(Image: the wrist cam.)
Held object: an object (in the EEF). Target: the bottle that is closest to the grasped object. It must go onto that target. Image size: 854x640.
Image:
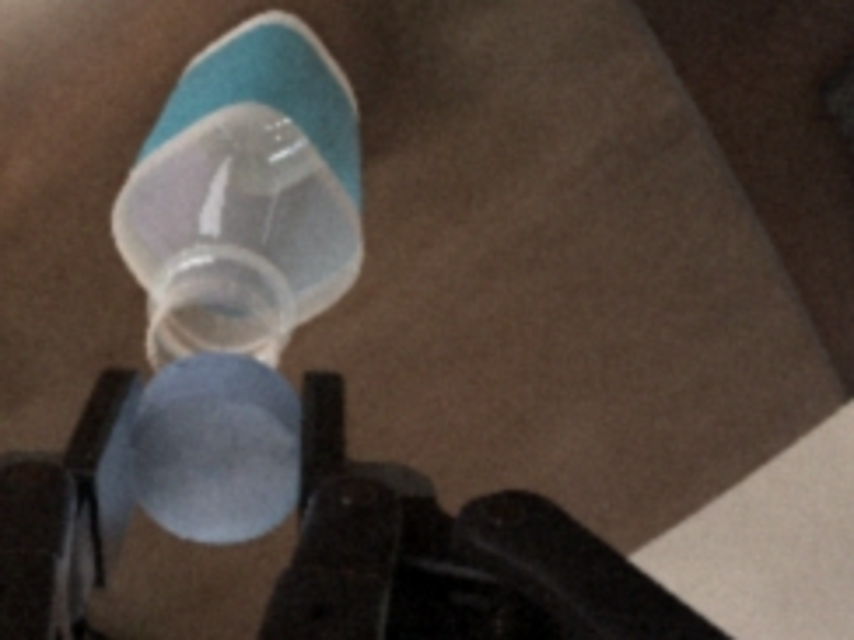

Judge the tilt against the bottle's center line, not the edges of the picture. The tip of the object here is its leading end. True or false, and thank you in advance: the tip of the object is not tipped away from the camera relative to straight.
False
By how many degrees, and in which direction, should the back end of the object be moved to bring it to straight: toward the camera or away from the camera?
12°, away from the camera
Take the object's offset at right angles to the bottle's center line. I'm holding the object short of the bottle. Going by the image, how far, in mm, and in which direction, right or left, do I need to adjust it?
4.6 mm, left
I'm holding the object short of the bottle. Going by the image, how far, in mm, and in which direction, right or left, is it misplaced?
4.6 mm, right
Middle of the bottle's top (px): (211, 354)
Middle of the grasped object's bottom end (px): (221, 428)
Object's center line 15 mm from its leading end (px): (214, 469)
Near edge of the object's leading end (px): (237, 351)
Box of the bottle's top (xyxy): [146, 297, 277, 406]
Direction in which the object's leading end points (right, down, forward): [-0.02, -0.19, 0.98]
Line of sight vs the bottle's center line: 36°
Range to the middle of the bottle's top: 19.3 cm
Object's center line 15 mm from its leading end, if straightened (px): (211, 484)
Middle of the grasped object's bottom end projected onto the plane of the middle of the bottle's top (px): (235, 353)
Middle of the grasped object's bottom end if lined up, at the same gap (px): (195, 429)
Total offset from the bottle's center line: 0.0048 m
